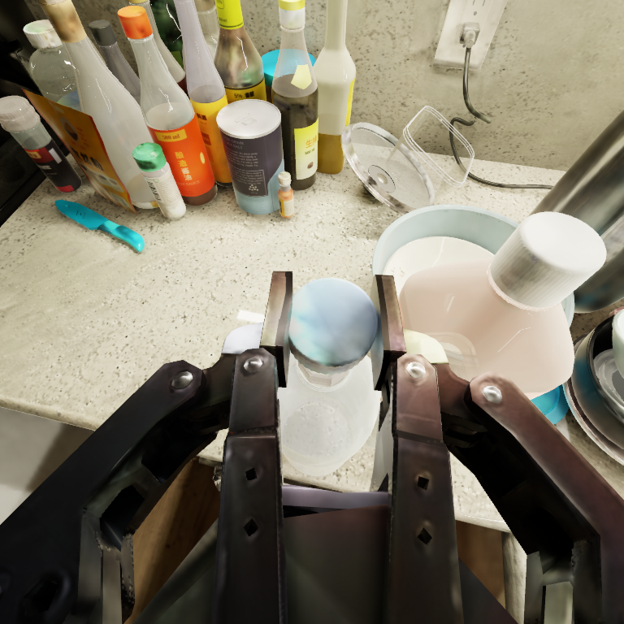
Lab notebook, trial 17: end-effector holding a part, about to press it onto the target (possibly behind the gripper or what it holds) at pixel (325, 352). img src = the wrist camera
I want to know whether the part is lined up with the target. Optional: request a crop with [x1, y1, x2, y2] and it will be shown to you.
[220, 220, 430, 430]
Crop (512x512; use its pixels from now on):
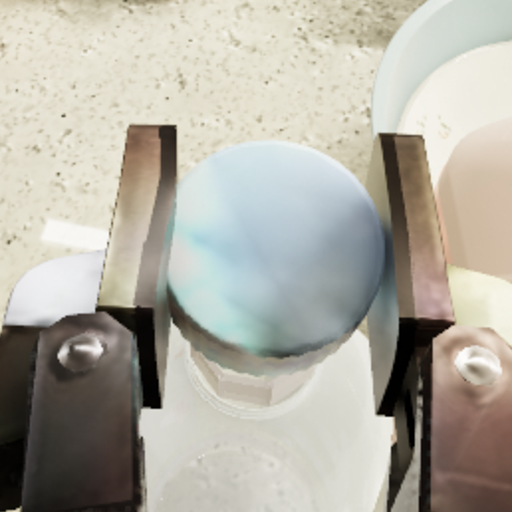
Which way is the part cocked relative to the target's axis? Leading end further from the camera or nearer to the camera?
Further
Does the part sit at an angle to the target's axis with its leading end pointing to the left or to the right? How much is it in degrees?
1° left
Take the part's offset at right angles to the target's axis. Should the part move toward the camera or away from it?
away
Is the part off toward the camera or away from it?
toward
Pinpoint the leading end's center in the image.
[265, 272]
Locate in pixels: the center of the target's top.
[256, 323]
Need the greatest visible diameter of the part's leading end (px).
211
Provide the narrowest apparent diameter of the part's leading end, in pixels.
200
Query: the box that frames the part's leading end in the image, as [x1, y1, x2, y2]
[160, 176, 370, 377]
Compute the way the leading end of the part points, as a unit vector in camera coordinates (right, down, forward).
[-0.01, 0.35, 0.94]
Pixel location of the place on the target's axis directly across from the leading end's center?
[265, 235]
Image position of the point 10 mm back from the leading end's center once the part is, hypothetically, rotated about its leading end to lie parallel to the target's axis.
[268, 241]
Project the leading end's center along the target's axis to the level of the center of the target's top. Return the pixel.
[255, 354]
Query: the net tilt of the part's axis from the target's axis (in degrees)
9
